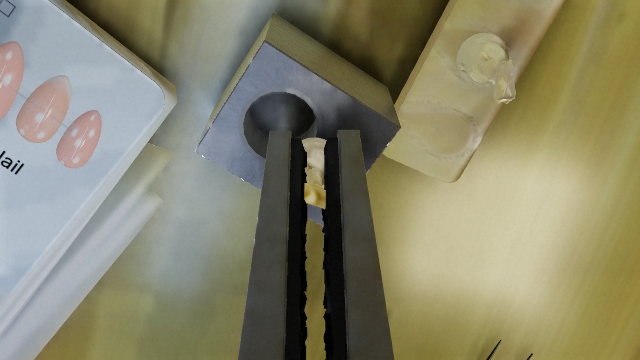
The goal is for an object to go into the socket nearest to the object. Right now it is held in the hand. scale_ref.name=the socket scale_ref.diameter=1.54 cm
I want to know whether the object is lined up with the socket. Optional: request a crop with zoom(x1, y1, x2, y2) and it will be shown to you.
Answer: zoom(210, 10, 450, 250)
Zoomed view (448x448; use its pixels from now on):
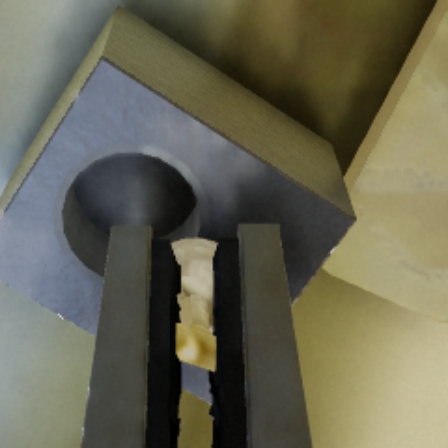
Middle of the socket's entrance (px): (131, 219)
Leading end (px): (194, 288)
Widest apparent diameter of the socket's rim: 138 px
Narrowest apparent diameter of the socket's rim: 129 px
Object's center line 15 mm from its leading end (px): (194, 329)
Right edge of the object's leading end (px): (247, 292)
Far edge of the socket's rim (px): (127, 283)
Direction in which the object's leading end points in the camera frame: [-0.01, -0.30, 0.95]

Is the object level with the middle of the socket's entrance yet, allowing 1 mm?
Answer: Yes
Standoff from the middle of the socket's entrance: 0.8 mm
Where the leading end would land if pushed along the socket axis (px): (194, 286)

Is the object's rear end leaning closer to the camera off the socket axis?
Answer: Yes

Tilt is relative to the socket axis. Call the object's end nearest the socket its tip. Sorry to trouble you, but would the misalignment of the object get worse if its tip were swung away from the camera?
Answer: Yes

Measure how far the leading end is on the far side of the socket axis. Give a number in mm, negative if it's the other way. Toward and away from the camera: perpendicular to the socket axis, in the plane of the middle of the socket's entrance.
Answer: 7.5

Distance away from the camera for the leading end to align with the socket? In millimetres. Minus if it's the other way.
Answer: -7.5
